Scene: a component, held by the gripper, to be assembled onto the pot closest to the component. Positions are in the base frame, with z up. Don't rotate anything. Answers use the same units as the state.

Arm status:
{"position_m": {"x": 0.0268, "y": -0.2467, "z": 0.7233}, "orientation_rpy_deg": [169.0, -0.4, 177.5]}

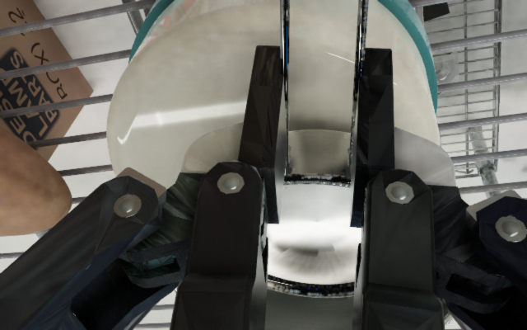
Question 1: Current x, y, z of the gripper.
{"x": 0.0268, "y": -0.2467, "z": 0.7233}

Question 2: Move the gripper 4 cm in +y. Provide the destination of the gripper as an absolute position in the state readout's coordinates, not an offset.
{"x": 0.0268, "y": -0.2067, "z": 0.7233}

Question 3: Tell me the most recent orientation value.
[169.0, -0.4, 177.5]

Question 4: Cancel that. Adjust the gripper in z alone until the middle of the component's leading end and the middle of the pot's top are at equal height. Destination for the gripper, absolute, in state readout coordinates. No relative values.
{"x": 0.0268, "y": -0.2467, "z": 0.7197}
